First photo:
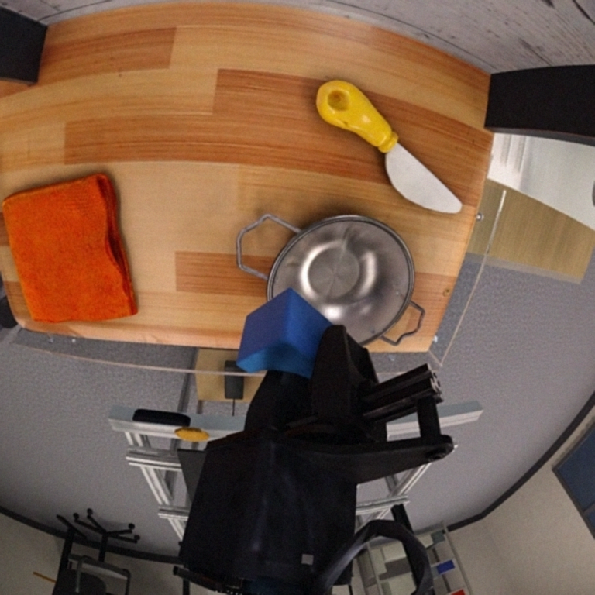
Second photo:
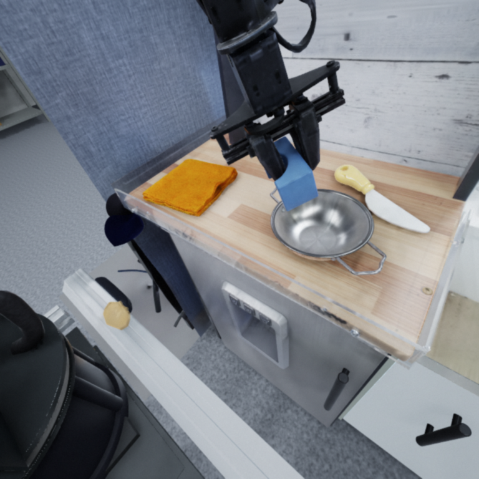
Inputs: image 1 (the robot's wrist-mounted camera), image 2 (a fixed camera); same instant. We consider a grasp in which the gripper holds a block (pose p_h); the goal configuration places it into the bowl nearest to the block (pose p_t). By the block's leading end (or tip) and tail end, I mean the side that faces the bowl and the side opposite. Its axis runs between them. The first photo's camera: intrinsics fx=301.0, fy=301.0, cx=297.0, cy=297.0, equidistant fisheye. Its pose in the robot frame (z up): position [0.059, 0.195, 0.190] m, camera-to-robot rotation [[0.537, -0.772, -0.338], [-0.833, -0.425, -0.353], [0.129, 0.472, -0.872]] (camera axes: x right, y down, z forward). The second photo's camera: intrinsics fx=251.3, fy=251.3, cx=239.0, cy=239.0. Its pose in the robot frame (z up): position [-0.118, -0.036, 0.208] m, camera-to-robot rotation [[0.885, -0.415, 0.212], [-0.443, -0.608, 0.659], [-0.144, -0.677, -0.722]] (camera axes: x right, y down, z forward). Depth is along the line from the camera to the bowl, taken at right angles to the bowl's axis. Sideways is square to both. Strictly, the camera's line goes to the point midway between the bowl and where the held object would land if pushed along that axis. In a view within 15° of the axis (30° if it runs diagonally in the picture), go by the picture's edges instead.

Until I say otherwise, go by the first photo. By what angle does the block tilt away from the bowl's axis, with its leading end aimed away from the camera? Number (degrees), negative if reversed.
-9
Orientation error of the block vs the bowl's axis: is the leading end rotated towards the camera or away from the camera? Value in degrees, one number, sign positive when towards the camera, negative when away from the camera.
9
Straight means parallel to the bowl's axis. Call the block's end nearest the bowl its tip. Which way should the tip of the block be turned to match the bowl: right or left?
Left
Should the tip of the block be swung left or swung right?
It should be swung left.
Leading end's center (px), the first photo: (308, 334)
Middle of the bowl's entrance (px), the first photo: (345, 292)
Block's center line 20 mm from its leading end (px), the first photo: (306, 366)
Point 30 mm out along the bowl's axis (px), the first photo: (360, 317)
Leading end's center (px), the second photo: (290, 184)
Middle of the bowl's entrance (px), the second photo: (319, 219)
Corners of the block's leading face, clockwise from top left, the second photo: (266, 174), (294, 160), (319, 196), (286, 212)
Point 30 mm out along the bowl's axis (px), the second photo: (322, 194)
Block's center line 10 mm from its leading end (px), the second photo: (287, 176)
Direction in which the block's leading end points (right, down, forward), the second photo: [0.41, 0.54, 0.74]
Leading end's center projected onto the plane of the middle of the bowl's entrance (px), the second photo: (290, 214)
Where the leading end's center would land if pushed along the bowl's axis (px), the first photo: (298, 300)
